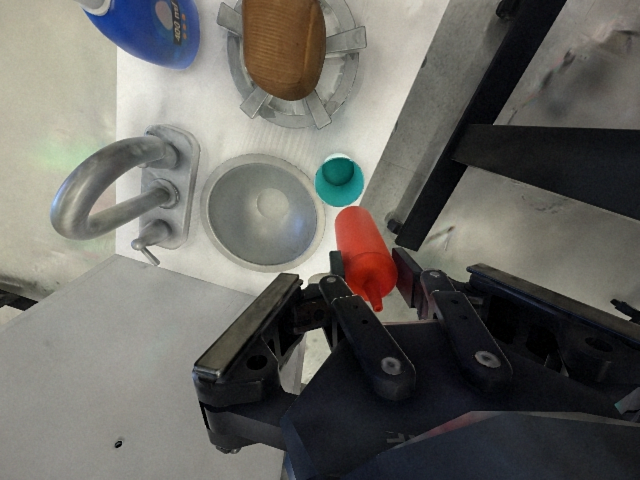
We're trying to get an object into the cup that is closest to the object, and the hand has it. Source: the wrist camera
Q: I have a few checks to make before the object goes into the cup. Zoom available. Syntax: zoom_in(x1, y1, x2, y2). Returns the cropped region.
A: zoom_in(240, 140, 440, 340)
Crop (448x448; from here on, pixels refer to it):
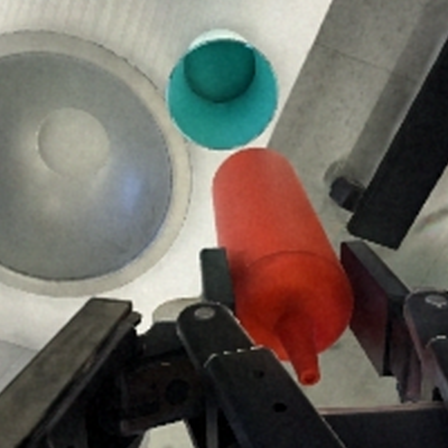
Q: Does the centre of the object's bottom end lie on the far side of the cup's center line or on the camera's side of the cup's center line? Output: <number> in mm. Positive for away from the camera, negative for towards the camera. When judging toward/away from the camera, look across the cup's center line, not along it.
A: 30
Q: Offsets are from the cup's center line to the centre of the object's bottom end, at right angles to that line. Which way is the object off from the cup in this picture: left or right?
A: right
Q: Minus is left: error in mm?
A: 7 mm
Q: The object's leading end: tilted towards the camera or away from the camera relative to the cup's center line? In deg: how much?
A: 1 degree towards
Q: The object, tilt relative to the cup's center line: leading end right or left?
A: left
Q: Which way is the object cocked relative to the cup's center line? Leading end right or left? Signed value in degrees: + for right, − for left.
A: -2
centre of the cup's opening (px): (222, 96)
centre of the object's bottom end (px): (254, 186)
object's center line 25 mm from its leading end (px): (262, 213)
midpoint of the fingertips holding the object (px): (280, 273)
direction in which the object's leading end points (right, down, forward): [0.00, -0.45, 0.89]
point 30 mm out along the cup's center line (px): (224, 114)
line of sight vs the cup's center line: 13 degrees
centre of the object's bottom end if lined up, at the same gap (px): (224, 118)
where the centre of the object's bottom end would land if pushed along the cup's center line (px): (248, 158)
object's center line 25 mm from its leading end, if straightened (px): (259, 212)
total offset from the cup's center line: 31 mm
